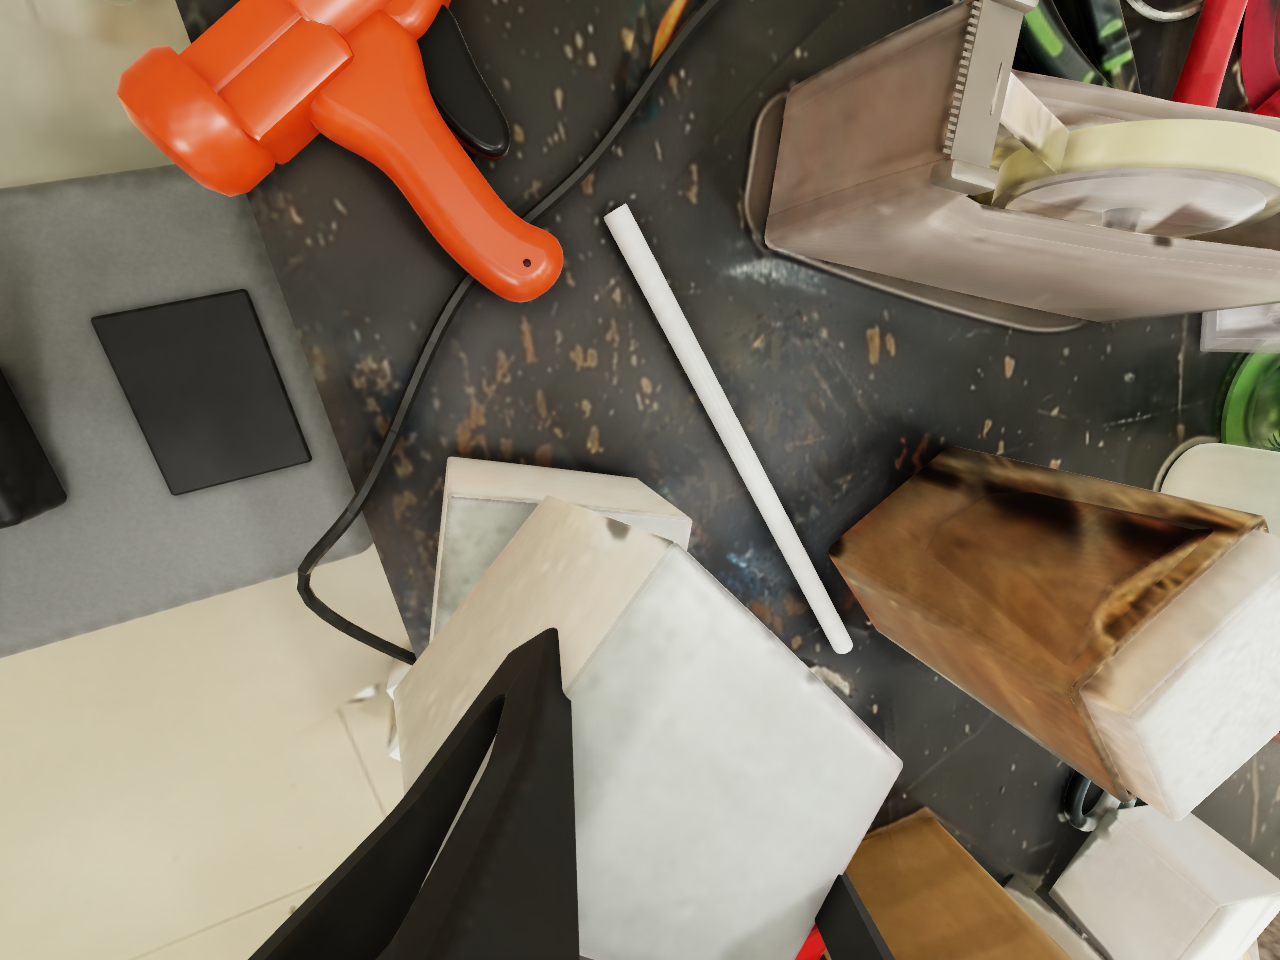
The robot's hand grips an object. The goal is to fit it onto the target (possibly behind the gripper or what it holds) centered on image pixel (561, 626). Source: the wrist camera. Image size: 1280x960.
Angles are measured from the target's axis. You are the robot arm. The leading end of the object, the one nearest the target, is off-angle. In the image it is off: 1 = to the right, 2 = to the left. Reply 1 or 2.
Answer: 2
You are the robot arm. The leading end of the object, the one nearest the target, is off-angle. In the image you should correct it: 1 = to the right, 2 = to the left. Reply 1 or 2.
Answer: 1
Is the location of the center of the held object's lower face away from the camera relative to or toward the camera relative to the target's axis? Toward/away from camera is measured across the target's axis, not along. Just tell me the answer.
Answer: away
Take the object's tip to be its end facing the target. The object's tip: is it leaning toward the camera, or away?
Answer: away
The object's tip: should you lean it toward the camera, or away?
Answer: toward
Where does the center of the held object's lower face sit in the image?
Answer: (575, 659)
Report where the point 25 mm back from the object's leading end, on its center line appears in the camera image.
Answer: (604, 691)
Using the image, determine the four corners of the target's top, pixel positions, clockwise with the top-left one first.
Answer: (446, 496), (695, 517), (655, 732), (421, 741)
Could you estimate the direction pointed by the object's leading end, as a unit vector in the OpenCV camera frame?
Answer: [-0.42, -0.08, 0.90]
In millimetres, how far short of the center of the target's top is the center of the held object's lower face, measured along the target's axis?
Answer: 16.2 mm
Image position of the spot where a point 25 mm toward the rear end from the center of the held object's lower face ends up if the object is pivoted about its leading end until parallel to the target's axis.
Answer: (592, 705)
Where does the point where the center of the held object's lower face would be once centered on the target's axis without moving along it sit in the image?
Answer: (570, 650)
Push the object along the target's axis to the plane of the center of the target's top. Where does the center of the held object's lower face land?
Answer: (566, 634)
